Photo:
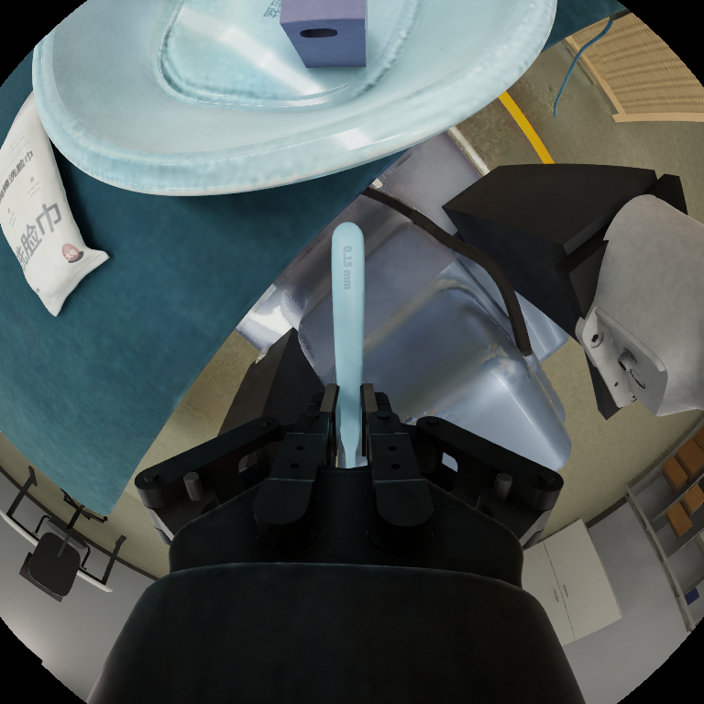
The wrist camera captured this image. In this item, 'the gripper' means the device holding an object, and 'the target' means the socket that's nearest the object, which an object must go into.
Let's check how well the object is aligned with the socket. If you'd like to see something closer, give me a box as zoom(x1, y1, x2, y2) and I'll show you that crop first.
zoom(130, 10, 540, 420)
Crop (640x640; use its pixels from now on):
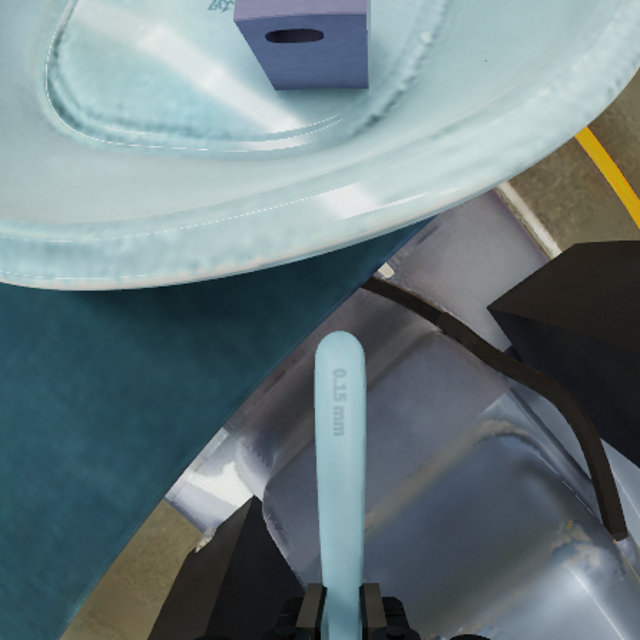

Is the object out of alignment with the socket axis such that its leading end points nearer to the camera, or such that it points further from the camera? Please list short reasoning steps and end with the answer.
If it were straight, the object would be seen about 96° from end-on
It's seen about 82° from end-on
Its back end leans 96 - 82 = 14° nearer to the camera, so its leading end points further from the camera
=> further

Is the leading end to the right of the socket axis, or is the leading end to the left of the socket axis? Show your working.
Leading end at (340, 331), socket at (294, 36)
Gap along the axis ≈ 94.7 mm
Pushed straight in, it lands at (350, 42)
Its miss has a component of 56.6 px to the right
Scale that way ≈ 3.51 px/mm
Offset = 56.6 / 3.51 = 16.1 mm
=> right

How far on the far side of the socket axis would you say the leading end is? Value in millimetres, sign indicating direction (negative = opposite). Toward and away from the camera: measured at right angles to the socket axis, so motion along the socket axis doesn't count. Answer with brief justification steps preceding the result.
Leading end at (340, 331), socket at (294, 36)
Gap along the axis ≈ 94.7 mm
Pushed straight in, it lands at (350, 42)
Its miss has a component of 5.0 px further from the camera
Scale that way ≈ 1.42 px/mm
Offset = 5.0 / 1.42 = 3.5 mm
=> 3.5
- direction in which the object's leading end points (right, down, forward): [0.02, -0.96, -0.28]
